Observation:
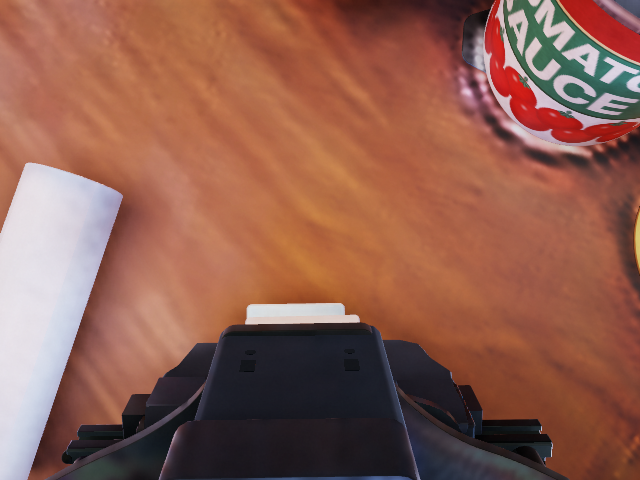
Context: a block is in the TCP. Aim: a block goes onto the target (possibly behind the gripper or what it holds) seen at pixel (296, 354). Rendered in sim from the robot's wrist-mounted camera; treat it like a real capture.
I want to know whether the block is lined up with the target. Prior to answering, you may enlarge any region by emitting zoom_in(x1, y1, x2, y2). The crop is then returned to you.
zoom_in(210, 270, 420, 480)
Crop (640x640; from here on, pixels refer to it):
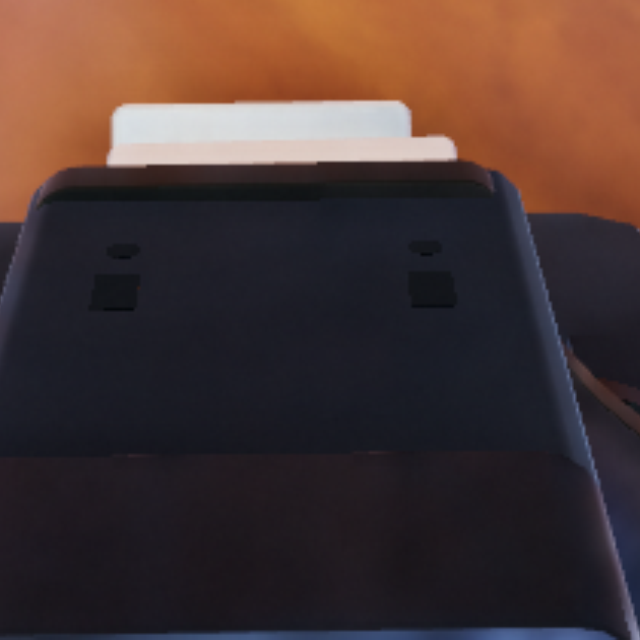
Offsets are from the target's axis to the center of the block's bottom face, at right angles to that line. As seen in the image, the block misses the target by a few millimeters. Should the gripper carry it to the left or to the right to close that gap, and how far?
To the left, 2.4 mm
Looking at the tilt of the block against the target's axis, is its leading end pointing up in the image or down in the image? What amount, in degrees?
Unclear from this view: somewhere between 46° up and 10° down. A closer look or another angle would help.
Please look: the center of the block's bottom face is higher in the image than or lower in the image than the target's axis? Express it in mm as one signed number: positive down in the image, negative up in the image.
2.5
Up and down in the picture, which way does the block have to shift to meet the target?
Up
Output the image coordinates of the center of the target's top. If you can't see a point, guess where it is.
(262, 256)
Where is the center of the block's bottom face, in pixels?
(285, 288)
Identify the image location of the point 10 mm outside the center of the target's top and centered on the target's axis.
(259, 259)
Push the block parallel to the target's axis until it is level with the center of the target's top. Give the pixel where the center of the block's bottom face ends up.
(286, 282)
